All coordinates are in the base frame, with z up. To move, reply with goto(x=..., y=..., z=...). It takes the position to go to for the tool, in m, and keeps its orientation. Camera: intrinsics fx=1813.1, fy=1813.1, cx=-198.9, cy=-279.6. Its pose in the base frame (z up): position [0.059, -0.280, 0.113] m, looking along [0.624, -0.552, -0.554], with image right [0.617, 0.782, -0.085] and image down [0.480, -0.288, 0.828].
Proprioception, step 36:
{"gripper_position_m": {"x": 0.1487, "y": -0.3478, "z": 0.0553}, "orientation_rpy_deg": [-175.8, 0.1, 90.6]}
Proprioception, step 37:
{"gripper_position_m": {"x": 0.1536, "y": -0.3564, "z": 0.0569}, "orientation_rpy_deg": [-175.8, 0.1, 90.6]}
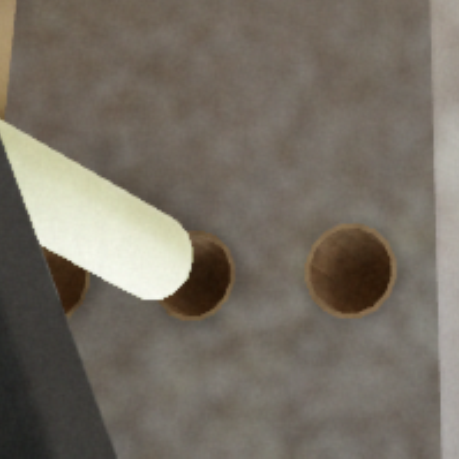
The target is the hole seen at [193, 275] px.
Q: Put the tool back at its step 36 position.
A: goto(x=0.1487, y=-0.3478, z=0.0553)
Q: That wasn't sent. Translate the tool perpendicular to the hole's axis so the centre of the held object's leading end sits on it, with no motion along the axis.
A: goto(x=0.1535, y=-0.3644, z=0.0508)
